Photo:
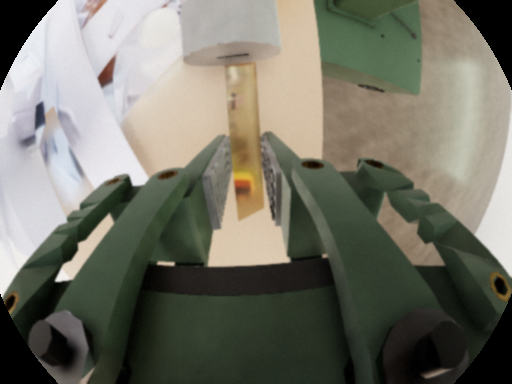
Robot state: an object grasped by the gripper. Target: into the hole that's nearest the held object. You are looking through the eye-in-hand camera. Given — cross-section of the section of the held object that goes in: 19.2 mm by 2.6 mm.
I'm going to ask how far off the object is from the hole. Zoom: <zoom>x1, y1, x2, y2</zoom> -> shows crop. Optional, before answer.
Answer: <zoom>160, 20, 330, 190</zoom>
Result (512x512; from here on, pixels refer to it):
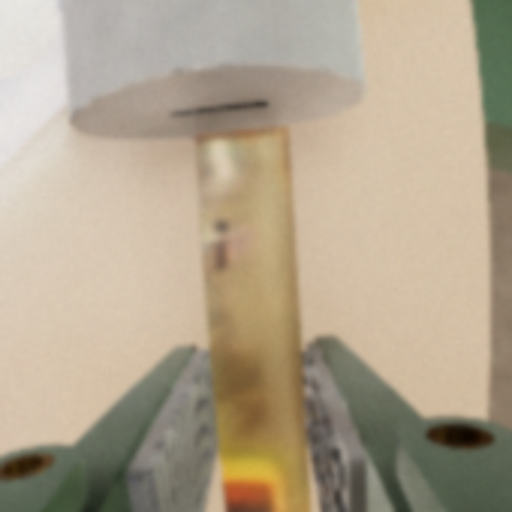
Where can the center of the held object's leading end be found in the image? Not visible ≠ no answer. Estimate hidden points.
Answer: [241, 128]
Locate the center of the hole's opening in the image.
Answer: [218, 108]
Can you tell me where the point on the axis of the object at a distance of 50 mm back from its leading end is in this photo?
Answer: [257, 361]
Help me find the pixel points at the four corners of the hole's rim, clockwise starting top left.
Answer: [168, 113], [267, 101], [267, 105], [170, 116]
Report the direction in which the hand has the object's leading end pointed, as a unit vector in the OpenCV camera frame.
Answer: [-0.06, -0.88, -0.47]
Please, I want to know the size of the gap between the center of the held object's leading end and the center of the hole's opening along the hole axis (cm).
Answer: 0.54 cm
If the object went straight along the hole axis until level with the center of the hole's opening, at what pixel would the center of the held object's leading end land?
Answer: [239, 104]
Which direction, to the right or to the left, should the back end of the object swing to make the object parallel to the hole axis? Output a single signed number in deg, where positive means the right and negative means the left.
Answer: 1
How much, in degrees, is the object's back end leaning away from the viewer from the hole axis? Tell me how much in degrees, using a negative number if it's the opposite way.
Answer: 0
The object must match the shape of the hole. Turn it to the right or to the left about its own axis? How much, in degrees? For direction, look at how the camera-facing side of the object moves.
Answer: left, 12 deg
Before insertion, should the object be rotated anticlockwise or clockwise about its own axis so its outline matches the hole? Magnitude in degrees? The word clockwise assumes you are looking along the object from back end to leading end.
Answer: anticlockwise, 12 deg
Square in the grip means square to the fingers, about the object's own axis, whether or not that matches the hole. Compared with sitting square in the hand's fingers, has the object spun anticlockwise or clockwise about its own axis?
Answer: clockwise
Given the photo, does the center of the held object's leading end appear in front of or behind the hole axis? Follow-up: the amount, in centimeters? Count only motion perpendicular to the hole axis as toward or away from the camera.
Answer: Unclear from this view: somewhere between 0.40 cm in front and 0.80 cm behind. A closer look or another angle would help.
